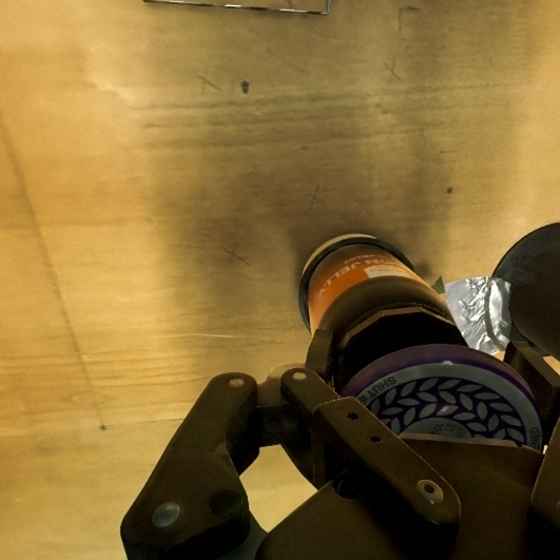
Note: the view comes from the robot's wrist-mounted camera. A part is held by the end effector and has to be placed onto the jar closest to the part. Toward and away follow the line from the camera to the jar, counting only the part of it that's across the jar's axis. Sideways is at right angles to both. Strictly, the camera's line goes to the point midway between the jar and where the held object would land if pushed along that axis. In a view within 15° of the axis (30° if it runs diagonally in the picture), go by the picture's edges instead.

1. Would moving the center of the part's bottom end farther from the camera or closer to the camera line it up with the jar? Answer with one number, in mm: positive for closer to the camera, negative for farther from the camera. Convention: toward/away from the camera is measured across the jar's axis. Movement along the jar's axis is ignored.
+0.2
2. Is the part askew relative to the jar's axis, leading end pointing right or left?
right
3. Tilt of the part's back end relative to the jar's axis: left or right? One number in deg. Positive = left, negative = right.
+9.3
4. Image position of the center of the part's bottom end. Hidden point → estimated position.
(431, 433)
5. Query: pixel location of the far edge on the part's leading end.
(467, 501)
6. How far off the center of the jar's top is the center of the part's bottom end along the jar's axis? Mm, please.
35.0 mm
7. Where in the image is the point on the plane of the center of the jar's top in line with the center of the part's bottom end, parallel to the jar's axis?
(403, 381)
